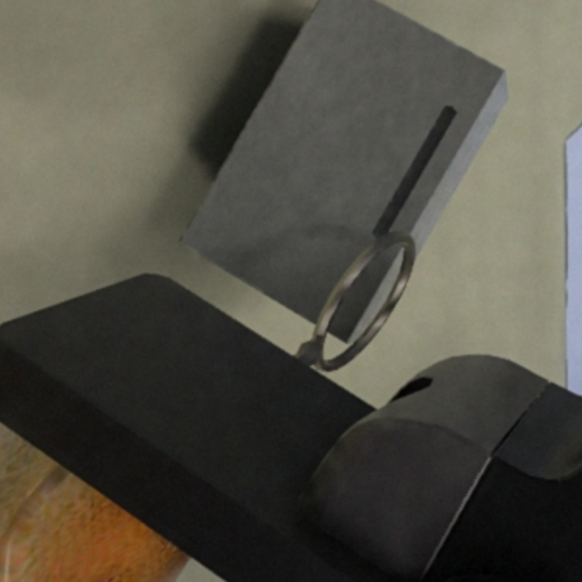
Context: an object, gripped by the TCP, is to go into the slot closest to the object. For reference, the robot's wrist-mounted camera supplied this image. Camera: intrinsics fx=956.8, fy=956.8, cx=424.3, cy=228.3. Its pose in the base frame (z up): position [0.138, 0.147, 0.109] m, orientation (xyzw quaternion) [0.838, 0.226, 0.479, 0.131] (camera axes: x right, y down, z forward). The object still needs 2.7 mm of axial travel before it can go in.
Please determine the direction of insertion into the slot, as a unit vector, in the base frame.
[0.92, 0.00, -0.40]
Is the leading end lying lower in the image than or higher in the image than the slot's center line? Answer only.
Lower
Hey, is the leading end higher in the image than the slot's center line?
No
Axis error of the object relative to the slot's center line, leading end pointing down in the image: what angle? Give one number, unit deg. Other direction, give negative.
-14
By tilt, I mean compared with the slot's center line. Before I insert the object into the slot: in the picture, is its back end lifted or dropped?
Dropped
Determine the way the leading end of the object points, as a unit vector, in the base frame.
[0.90, 0.38, -0.19]
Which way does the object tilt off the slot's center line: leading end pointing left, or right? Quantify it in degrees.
21° right
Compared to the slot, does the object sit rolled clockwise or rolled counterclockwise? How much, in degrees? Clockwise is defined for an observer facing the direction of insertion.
1° counterclockwise
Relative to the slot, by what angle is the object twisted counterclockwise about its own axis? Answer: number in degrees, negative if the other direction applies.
1
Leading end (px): (403, 282)
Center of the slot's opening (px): (414, 172)
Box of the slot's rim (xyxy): [370, 103, 458, 242]
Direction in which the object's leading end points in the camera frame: [0.45, -0.19, 0.87]
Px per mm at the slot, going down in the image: 5.7
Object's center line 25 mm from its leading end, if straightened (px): (380, 282)
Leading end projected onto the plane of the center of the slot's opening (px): (405, 282)
